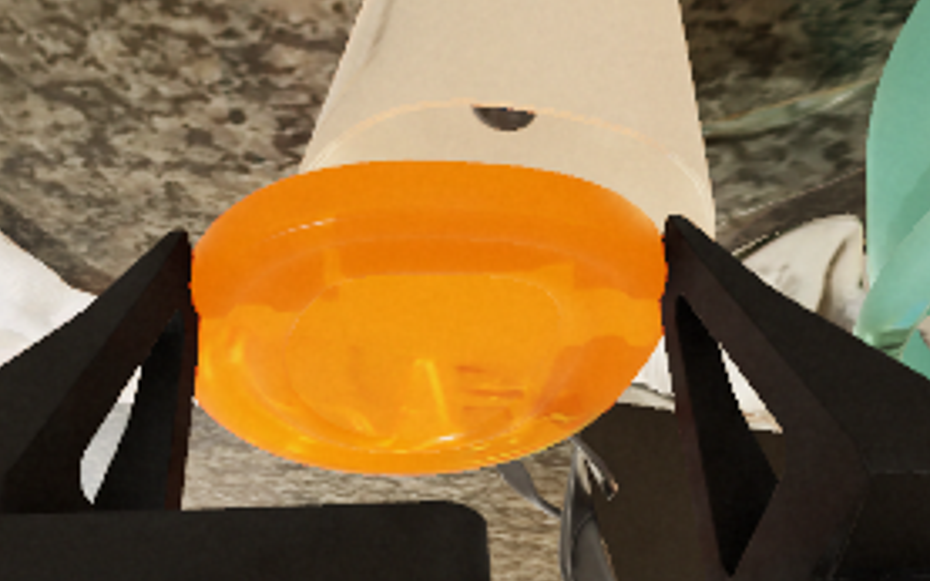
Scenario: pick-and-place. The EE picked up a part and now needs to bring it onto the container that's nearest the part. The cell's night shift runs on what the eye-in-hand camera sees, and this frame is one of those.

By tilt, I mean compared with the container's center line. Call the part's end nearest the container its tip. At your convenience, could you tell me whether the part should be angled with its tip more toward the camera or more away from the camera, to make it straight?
Away

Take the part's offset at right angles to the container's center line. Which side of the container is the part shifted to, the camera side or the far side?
The far side, 4.3 mm.

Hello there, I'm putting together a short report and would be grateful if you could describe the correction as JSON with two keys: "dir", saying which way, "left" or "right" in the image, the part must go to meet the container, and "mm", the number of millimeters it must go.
{"dir": "right", "mm": 12.8}

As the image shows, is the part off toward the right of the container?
No

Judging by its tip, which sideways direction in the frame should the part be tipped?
Right

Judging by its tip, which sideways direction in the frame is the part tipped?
Left

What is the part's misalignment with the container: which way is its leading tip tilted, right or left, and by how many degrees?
Left, 7 degrees
